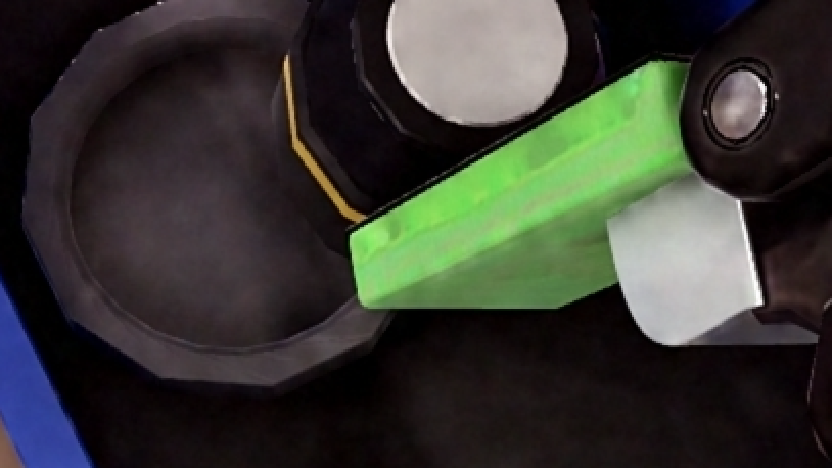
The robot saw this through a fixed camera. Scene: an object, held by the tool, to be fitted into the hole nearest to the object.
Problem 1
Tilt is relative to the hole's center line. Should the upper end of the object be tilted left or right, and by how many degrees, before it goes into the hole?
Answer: Left, 6 degrees
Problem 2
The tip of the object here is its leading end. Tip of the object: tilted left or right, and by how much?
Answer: Left by 6°
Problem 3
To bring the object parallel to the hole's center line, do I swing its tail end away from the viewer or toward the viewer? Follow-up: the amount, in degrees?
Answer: toward, 1°
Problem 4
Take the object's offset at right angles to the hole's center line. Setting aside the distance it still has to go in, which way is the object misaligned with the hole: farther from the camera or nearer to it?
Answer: Farther
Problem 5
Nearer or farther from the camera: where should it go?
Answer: nearer
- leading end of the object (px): [423, 137]
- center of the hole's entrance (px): [231, 183]
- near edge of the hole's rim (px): [213, 349]
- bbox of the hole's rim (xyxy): [60, 24, 400, 348]
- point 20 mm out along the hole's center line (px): [229, 111]
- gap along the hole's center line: 2 mm
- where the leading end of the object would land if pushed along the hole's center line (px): [422, 145]
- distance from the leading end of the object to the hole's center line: 18 mm
